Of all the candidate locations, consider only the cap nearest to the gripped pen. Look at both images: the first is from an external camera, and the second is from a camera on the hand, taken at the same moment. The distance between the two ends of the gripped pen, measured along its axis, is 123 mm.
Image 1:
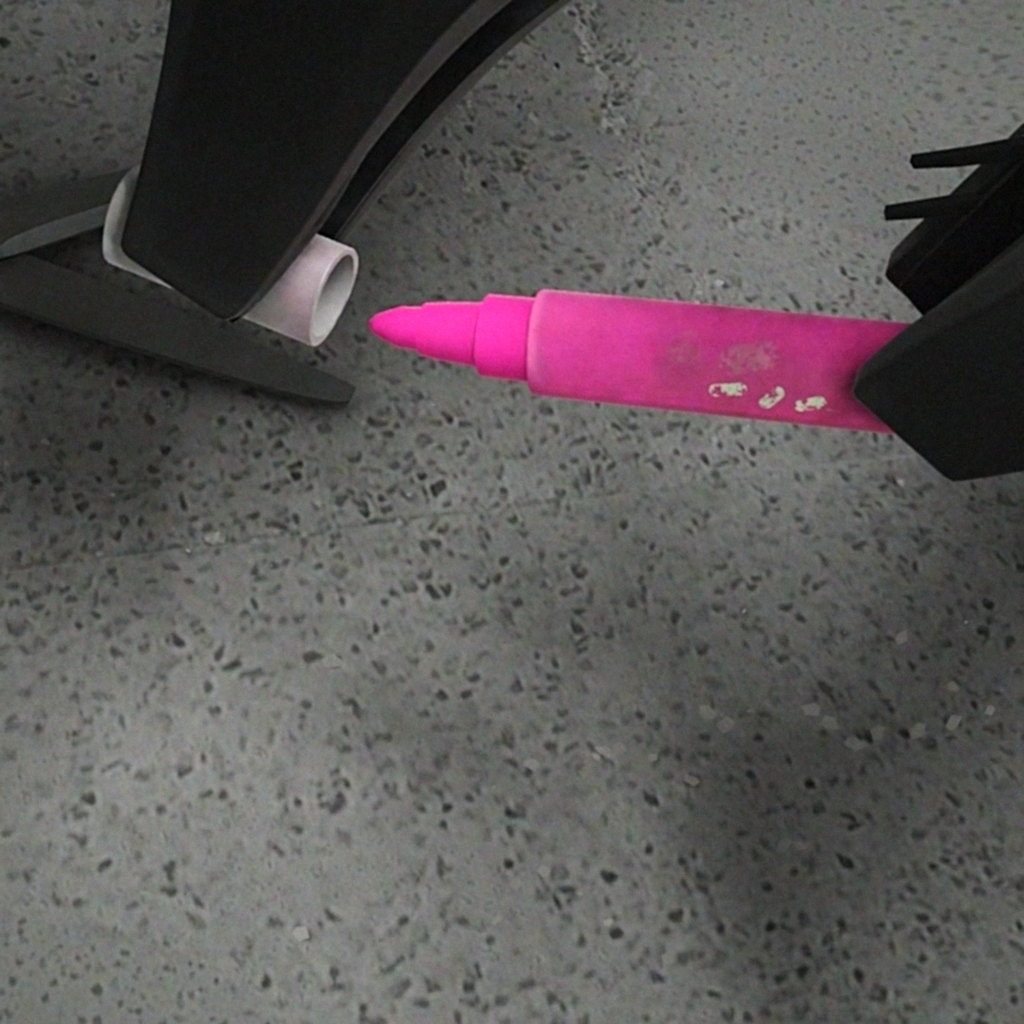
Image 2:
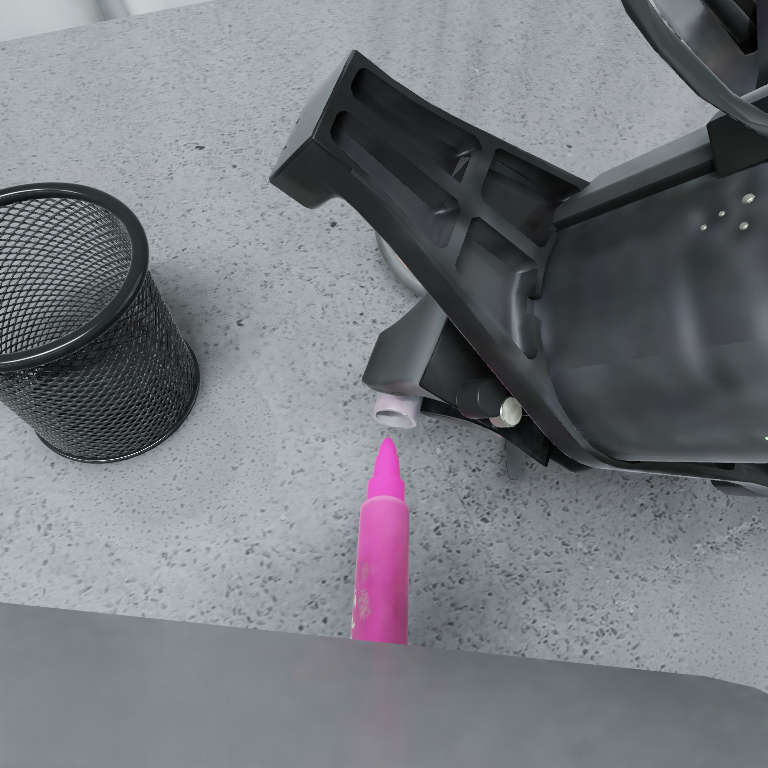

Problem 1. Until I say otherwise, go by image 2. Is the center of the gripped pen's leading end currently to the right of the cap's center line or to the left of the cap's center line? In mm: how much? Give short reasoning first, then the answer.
Leading end at [388, 438], cap at [393, 419]
Gap along the axis ≈ 6.1 mm
Pushed straight in, it lands at [392, 421]
Its miss has a component of 0.7 px to the left
Scale that way ≈ 3.0 px/mm
Offset = 0.7 / 3.0 = 0.2 mm
Final answer: Left, 0.2 mm

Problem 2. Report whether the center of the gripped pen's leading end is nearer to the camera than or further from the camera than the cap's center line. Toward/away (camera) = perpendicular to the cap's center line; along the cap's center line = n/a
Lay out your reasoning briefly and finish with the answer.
Image 2: leading end at [388, 438], cap at [393, 419]
Image 1: leading end at [370, 324], cap at [333, 295]
Let g be the gap along the axis, d the offset away from image 2's camera, and s the offset to the right in image 2
s ≈ -0.2 mm
In image 2 it looks 6.6 mm out along the axis: 0.92 g + 0.39 d = 6.6
In image 1 it looks 1.8 mm across the axis (down is positive): 0.7 d - 0.72 s = 1.8
Solving: g = 6.2 mm, d = 2.4 mm
Final answer: Further

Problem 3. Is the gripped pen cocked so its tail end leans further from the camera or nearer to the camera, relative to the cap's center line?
Nearer

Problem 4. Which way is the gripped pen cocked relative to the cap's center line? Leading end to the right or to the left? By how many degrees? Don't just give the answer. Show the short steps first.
Leading end at [388, 438]
50 mm back along its center line: [381, 589]
If it were straight, that would be at [348, 592]
The difference has a component of 30.1 px to the right
At about 3.5 px/mm, that's 30.1 / 3.5 = 8.6 mm
Its tail end leans asin(8.6 / 50) = 10° that way, so its leading end points to the left
Final answer: Left, 10°

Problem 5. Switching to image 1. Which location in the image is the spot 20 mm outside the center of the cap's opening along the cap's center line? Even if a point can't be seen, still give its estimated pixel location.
[460, 347]

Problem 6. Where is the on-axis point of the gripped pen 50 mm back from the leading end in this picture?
[714, 358]

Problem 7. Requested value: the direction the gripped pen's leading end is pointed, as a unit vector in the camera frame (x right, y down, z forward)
[-0.96, -0.11, 0.25]

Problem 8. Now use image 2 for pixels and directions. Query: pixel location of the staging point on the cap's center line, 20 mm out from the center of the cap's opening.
[379, 475]

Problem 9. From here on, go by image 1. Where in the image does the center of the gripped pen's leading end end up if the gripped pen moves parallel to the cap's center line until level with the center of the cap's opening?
[331, 308]
